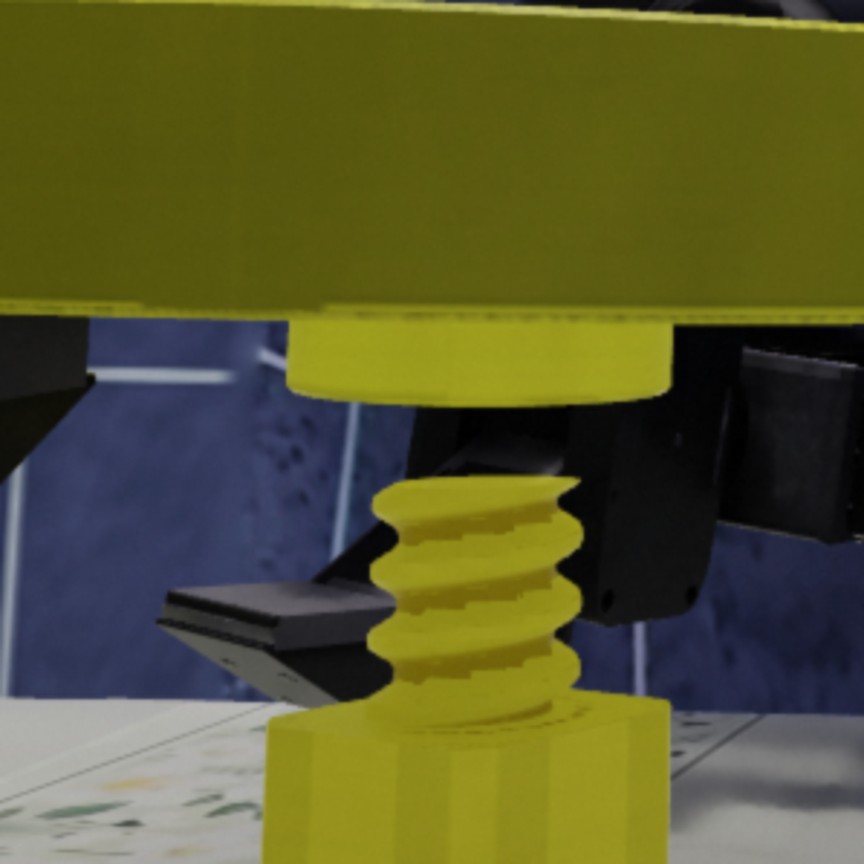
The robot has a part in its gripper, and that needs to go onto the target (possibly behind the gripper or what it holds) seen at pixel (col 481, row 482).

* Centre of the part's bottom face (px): (481, 388)
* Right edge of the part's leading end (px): (669, 389)
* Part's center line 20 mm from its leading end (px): (489, 206)
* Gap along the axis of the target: 9.6 mm
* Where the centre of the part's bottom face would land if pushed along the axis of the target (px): (479, 477)
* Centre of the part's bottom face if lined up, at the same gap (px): (483, 390)

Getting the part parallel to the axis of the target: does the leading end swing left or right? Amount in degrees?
1° right

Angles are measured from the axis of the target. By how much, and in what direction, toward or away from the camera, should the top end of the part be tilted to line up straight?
4° away from the camera

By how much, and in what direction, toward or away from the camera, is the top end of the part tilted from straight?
4° toward the camera

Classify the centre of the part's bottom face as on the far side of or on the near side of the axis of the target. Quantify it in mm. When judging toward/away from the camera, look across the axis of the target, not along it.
Hard to tell from this view: somewhere between 2.0 mm to the far side and 21.0 mm to the far side. A closer look or another angle would help.
